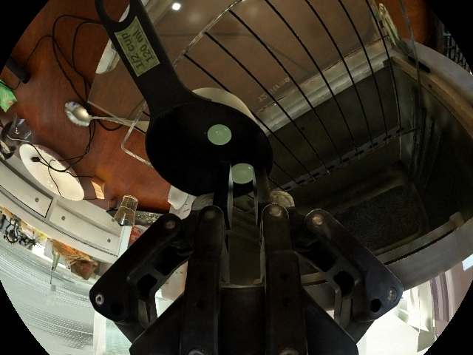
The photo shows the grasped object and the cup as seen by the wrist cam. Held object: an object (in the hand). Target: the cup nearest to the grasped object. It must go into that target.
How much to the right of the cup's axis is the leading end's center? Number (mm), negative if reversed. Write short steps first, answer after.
Leading end at [242, 169], cup at [209, 163]
Gap along the axis ≈ 1.8 mm
Pushed straight in, it lands at [242, 167]
Its miss has a component of 32.5 px right
Scale that way ≈ 1.52 px/mm
Offset = 32.5 / 1.52 = 21.4 mm
Answer: 21.4
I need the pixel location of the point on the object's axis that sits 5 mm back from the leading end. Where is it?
[242, 175]
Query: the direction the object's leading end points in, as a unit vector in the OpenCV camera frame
[0.00, -0.79, 0.62]
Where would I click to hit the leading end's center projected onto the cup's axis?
[209, 165]
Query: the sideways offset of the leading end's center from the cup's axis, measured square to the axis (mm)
21.4
